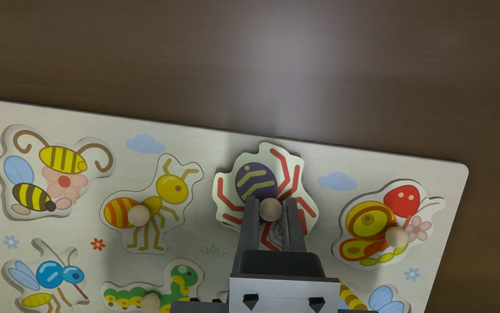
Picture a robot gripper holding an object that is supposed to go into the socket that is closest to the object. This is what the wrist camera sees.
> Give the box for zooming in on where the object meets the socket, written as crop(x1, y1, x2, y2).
crop(140, 50, 390, 300)
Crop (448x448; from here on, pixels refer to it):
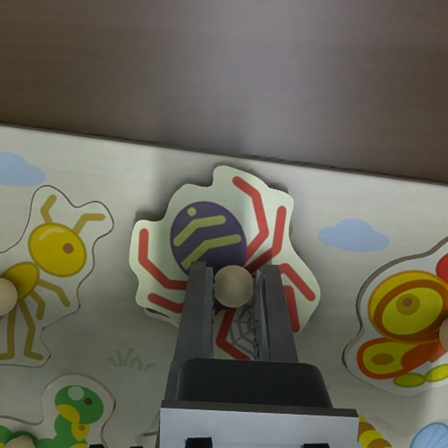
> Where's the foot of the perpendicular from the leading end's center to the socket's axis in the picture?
[229, 302]
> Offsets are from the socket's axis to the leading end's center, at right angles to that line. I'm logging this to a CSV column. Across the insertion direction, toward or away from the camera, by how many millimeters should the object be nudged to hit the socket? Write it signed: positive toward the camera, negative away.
-11.7
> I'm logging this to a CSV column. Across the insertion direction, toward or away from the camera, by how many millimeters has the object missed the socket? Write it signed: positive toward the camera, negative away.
11.7
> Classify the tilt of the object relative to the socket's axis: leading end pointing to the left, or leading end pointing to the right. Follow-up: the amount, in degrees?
2 degrees left
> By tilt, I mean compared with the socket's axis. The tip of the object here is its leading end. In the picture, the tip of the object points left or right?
left
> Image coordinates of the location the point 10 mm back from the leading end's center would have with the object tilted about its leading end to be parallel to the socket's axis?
[227, 281]
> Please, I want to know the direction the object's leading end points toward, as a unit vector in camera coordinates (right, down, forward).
[0.01, 0.01, 1.00]
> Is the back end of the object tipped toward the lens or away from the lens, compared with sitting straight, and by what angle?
Toward the lens, 16°
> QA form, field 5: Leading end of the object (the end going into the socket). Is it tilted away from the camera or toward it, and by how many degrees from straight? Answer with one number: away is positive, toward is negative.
16°
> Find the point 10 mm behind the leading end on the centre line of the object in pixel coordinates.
[227, 273]
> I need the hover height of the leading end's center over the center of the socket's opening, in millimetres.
12.2
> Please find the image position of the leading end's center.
[226, 268]
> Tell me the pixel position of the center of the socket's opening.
[228, 286]
